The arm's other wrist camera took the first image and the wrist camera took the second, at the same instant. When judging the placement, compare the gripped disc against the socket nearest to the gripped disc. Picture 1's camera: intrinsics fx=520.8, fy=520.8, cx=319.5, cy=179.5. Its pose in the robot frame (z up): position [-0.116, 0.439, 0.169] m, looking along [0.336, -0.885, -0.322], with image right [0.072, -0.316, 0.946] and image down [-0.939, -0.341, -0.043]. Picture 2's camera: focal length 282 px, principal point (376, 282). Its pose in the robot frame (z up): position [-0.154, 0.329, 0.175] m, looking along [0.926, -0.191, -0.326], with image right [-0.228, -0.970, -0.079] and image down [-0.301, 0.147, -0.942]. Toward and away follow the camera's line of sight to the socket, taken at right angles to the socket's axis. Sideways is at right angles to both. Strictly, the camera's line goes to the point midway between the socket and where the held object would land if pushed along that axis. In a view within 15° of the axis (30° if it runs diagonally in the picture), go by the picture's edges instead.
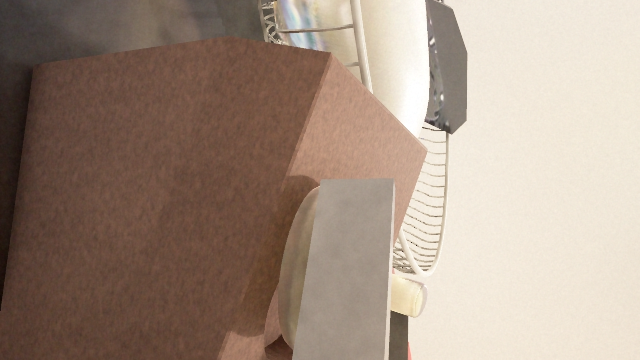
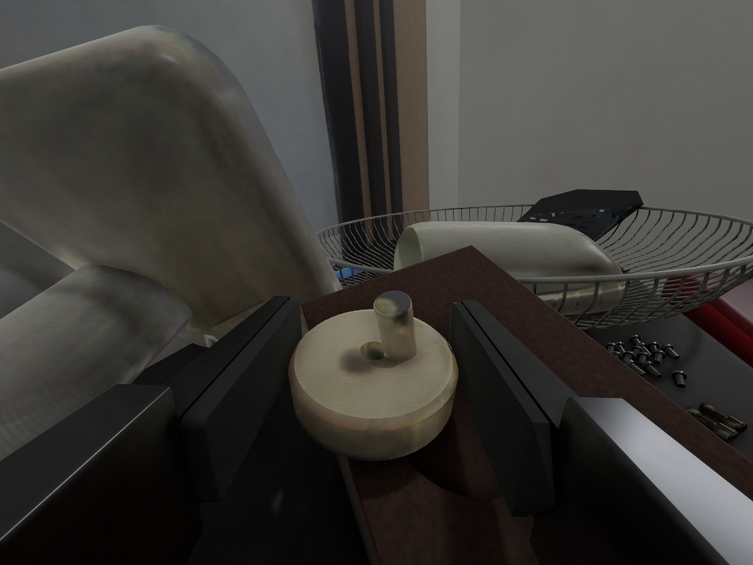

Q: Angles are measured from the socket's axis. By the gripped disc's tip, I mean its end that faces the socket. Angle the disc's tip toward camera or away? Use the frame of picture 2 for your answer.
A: away
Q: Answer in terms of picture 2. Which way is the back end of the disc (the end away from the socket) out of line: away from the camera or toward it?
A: Away from the camera
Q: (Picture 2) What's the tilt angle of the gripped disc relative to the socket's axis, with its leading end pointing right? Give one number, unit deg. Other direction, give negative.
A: -4
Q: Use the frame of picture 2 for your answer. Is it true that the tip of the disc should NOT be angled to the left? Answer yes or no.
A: yes
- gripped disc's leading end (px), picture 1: (310, 265)
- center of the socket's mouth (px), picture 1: (311, 300)
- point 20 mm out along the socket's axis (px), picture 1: (372, 328)
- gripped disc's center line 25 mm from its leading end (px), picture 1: (411, 283)
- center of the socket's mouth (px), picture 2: (463, 403)
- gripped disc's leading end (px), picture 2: (373, 386)
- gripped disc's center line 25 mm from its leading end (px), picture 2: (374, 306)
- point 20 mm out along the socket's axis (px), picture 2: (473, 361)
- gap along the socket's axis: 7 mm
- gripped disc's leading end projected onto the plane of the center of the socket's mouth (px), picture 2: (375, 399)
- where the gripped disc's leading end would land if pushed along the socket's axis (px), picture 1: (287, 255)
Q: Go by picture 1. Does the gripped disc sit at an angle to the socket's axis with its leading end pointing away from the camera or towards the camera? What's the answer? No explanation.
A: towards
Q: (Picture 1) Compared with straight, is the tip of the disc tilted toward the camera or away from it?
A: The tip is tilted 10° toward the camera.
